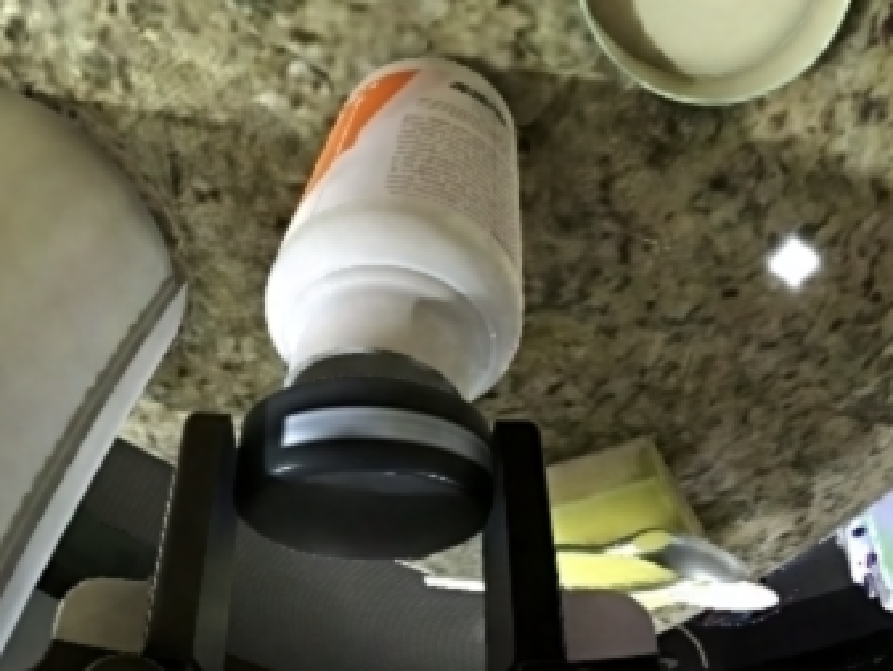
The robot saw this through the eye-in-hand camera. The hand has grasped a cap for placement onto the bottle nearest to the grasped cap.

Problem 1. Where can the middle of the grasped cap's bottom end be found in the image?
(366, 442)

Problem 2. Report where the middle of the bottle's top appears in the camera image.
(373, 414)

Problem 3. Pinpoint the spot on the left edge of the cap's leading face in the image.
(241, 431)

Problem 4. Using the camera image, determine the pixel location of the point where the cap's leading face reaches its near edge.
(383, 374)

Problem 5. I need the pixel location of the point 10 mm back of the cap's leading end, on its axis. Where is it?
(364, 497)

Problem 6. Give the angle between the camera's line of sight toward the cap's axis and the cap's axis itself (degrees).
61°

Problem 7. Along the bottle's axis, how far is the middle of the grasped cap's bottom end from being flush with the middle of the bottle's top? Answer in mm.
6 mm

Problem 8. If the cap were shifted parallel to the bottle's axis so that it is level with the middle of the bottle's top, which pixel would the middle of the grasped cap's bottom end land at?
(371, 413)

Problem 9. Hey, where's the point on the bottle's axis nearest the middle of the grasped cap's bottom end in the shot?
(367, 443)

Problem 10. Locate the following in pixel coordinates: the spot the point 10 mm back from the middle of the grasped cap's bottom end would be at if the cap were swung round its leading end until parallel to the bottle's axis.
(355, 492)

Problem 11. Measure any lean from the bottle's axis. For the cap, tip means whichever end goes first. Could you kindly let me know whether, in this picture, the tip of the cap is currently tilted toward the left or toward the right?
The tip is tilted toward the left.

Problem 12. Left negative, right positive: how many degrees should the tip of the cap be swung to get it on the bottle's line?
9°

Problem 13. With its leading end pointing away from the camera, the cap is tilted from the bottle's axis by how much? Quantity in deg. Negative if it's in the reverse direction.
-9

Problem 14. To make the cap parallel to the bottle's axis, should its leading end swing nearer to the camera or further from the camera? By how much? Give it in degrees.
Further, 9°

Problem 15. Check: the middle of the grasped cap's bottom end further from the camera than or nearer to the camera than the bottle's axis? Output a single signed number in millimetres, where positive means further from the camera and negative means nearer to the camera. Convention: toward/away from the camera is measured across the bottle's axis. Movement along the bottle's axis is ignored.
0

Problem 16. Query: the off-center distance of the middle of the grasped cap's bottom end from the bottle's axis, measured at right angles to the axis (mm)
0 mm
